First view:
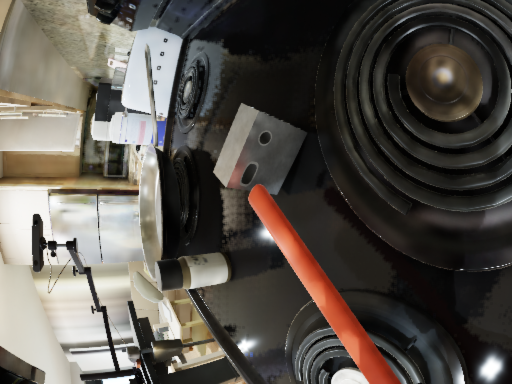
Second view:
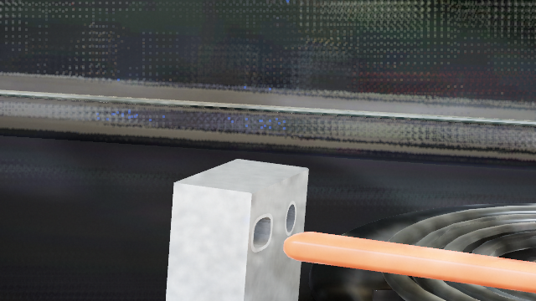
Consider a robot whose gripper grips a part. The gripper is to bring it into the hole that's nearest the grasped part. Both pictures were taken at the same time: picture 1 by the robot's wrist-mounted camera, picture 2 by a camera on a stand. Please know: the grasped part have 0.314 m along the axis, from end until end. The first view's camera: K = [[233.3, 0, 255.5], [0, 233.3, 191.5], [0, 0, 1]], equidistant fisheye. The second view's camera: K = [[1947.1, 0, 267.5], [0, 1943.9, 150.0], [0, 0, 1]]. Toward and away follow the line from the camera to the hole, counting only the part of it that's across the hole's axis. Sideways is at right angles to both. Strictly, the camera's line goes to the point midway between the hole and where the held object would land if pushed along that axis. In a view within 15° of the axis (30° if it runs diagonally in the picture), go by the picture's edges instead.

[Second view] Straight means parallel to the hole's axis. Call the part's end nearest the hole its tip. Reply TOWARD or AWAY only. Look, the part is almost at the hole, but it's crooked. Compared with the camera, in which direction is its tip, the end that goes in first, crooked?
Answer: AWAY
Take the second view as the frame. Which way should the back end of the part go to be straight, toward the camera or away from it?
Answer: Away from the camera, by 8°.
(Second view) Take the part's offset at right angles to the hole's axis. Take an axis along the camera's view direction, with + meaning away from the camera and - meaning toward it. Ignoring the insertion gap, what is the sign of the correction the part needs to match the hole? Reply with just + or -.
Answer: +
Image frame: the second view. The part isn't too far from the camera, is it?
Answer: No, it isn't.
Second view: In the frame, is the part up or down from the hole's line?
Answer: It's down from the line in the frame.
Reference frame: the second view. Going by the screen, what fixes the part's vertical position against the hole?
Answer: Bring it higher
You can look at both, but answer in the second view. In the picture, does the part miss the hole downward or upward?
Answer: It misses downward in the picture.
